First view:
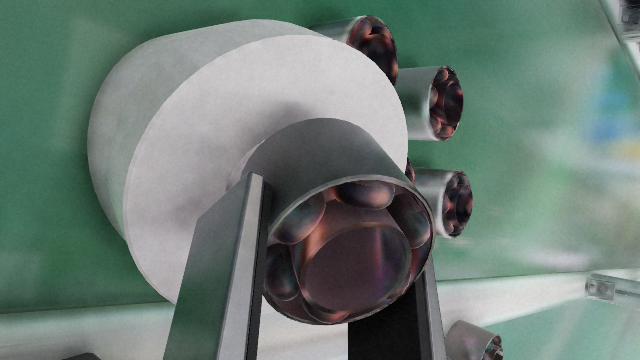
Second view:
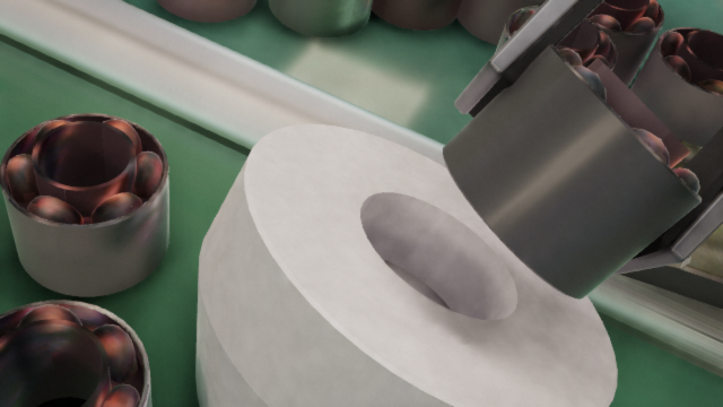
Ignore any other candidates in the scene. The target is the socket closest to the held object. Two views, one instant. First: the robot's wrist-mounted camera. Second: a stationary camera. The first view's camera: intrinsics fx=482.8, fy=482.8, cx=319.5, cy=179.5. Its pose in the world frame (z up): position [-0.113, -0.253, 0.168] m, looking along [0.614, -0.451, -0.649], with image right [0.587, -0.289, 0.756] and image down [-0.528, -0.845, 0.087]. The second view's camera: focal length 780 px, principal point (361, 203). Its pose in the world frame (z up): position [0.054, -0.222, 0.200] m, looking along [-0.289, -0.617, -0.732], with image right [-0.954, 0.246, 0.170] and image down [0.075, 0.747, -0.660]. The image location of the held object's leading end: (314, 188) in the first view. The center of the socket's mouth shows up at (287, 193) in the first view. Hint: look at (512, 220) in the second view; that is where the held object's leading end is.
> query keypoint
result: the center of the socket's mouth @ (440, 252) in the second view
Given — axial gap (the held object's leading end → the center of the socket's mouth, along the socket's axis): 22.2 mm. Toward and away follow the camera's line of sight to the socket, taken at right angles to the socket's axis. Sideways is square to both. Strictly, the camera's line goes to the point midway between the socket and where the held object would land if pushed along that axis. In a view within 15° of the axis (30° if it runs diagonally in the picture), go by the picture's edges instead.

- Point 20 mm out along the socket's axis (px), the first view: (315, 221)
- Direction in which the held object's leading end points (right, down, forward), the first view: [-0.28, -0.50, 0.82]
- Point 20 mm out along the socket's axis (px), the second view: (484, 191)
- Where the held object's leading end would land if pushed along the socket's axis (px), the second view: (458, 290)
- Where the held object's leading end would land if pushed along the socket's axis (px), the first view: (281, 158)

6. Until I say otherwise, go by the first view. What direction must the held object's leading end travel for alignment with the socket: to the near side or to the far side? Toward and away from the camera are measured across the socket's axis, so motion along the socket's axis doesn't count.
Far side

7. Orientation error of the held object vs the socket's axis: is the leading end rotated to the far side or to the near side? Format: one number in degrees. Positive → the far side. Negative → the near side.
+7.5

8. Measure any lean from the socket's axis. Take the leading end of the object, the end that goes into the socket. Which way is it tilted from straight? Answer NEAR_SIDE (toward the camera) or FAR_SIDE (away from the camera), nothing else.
FAR_SIDE

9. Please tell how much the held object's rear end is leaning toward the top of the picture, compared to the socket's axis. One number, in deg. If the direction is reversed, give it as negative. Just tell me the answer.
-12.2

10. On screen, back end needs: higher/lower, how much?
Higher, 12.2°
